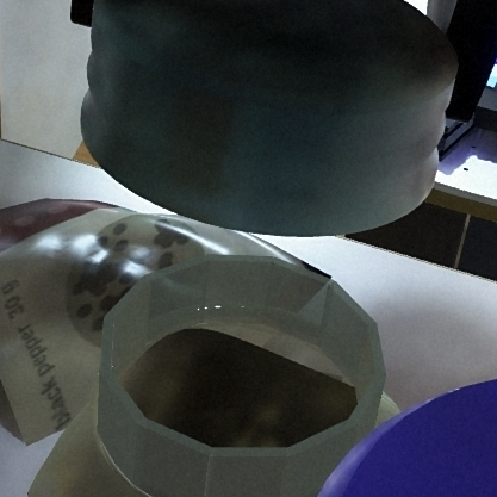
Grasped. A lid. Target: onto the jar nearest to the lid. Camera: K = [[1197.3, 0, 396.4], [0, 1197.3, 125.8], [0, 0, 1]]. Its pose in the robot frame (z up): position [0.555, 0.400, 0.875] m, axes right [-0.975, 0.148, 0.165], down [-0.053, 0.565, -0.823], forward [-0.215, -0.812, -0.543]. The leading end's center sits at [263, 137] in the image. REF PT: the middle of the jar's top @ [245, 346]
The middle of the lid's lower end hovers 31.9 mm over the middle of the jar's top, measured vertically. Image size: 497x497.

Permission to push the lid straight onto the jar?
Not yet. Swing the lid's rear end 2.5 degrees left and 6.3 degrees toward the camera, pivoting on its leading end. Shift the lid 1.1 mm right and 4.0 mm toward the camera. Then slide it straight on.
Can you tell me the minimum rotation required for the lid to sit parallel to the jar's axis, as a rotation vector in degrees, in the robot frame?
[-6, 3, 0]
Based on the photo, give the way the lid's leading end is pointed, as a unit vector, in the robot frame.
[0.06, 0.10, -0.99]
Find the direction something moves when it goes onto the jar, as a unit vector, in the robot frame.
[0.00, 0.00, -1.00]
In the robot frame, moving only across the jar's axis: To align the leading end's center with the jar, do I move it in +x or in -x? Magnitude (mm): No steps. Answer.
-x, 0.6 mm
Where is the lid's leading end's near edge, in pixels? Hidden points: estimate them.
[251, 235]
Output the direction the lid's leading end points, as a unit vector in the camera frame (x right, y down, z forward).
[-0.20, 0.87, 0.44]
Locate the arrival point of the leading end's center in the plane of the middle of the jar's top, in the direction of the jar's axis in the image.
[239, 325]
